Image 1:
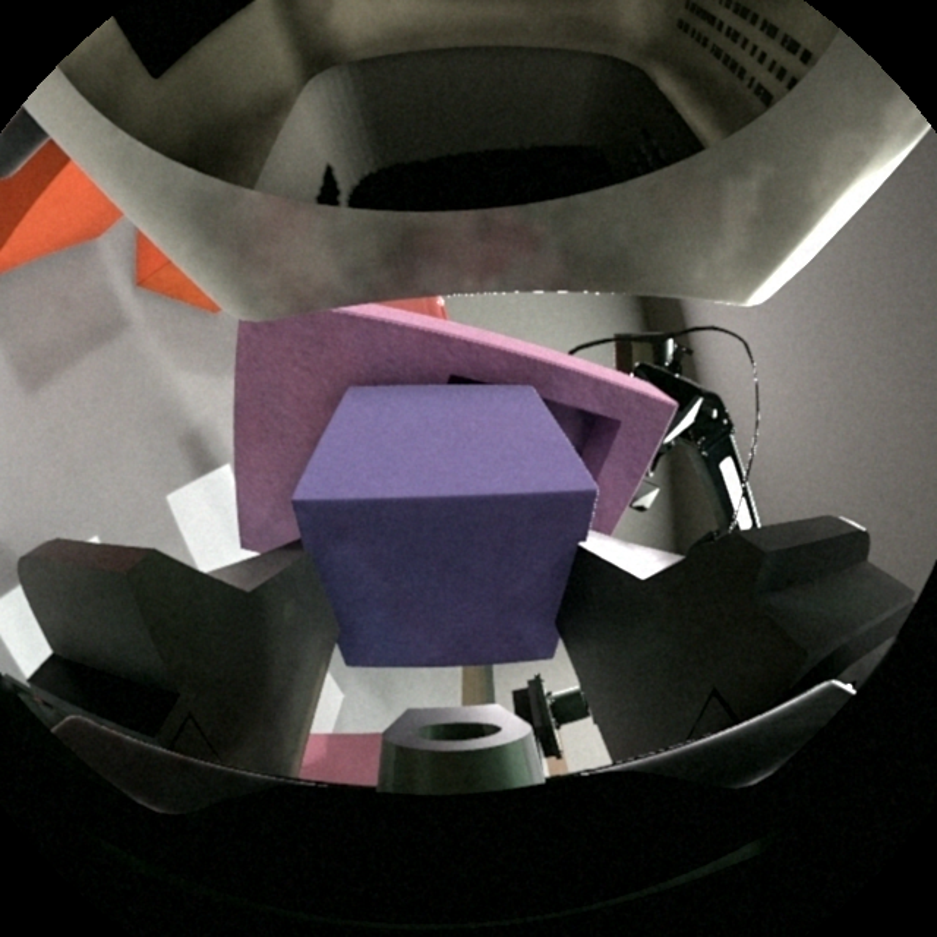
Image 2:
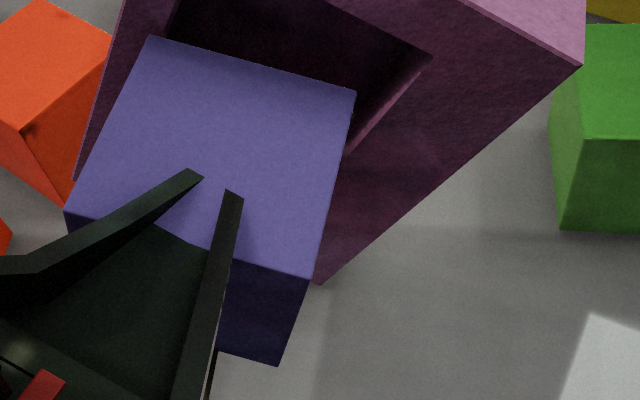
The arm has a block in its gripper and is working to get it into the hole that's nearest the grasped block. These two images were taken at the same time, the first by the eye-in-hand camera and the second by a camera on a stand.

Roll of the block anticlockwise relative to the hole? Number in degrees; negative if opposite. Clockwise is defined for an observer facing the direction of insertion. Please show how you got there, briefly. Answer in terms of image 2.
Across its leading end, its midline runs from (150, 99) to (338, 154)
Matched to the hole, that would run from (152, 84) to (331, 167)
So it's rolled about 14° anticlockwise
So: 14
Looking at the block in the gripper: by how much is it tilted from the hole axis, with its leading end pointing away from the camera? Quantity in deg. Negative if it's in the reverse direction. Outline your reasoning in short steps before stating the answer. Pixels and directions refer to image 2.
Leading end at (244, 127)
30 mm back along its center line: (215, 206)
If it were straight, that would be at (214, 206)
The difference has a component of 0.4 px nearer to the camera
At about 1.8 px/mm, that's 0.4 / 1.8 = 0.2 mm
Its tail end leans asin(0.2 / 30) = 0° that way
So: 0
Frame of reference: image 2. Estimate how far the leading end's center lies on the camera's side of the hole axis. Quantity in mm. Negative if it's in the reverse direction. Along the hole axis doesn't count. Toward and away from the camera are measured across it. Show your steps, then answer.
Image 2: leading end at (244, 127), hole at (275, 74)
Image 1: leading end at (443, 467), hole at (514, 479)
Let g be the gap along the axis, d the offset away from image 2's camera, and s the offset to the right in image 2
s ≈ -3.1 mm
In image 2 it looks 18.2 mm out along the axis: 0.75 g + 0.66 d + 0.01 s = 18.2
In image 1 it looks -22.0 mm across the axis (right is positive): -0.89 d - 0.45 s = -22.0
Solving: g = 1.2 mm, d = 26.3 mm
So: -26.3
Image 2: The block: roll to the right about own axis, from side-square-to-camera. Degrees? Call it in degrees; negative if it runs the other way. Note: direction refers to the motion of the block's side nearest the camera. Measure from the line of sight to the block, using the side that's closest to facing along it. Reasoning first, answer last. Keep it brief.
Across its leading end, its midline runs from (150, 99) to (338, 154)
Square to the camera, that would run from (150, 92) to (335, 161)
So it's rolled about 7° to the left
So: -7
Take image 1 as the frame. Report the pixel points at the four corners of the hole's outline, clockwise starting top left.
(449, 373), (625, 421), (559, 556), (408, 532)
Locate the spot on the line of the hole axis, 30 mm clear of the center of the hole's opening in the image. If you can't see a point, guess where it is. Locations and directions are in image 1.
(531, 531)
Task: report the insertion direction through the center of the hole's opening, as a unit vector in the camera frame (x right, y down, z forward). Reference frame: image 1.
[-0.07, -0.50, 0.87]
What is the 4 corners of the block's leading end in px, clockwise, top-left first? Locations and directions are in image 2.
(148, 28), (360, 91), (320, 205), (151, 156)
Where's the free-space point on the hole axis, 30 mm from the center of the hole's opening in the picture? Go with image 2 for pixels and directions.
(245, 158)
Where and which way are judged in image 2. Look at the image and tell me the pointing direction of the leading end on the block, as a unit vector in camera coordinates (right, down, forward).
[0.22, -0.80, 0.56]
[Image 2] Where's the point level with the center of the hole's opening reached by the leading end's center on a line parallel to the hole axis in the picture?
(245, 124)
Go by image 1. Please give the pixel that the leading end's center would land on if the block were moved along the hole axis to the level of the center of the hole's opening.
(443, 465)
